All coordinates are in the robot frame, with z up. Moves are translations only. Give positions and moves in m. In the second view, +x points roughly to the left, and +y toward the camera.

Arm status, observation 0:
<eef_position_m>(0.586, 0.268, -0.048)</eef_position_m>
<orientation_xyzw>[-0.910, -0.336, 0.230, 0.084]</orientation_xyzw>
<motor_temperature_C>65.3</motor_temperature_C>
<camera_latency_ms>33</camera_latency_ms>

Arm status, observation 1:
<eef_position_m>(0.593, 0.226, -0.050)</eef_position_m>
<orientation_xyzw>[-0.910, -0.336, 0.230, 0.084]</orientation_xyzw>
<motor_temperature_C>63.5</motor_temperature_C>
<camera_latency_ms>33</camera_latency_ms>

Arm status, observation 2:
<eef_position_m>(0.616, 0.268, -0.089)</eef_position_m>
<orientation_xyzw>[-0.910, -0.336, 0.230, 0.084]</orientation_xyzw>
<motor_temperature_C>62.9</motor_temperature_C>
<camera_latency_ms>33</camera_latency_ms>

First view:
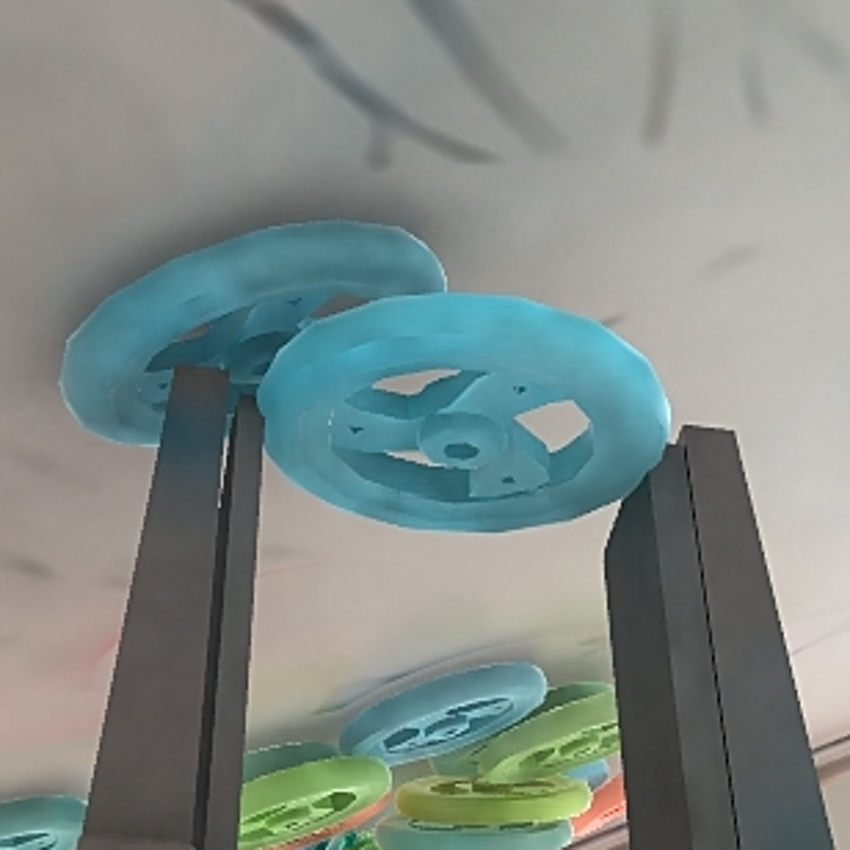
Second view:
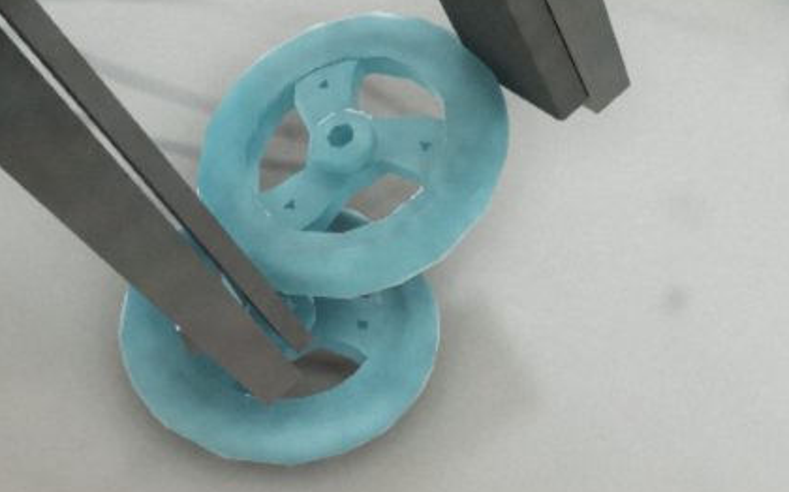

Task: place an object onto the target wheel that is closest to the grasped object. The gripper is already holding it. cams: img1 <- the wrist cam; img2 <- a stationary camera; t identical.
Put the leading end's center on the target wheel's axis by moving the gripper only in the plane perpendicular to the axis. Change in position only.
(0.006, 0.012, 0.000)
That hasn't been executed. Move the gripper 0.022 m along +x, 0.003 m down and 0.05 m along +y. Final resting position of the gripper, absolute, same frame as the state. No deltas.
(0.638, 0.318, -0.092)
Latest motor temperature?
62.9 C
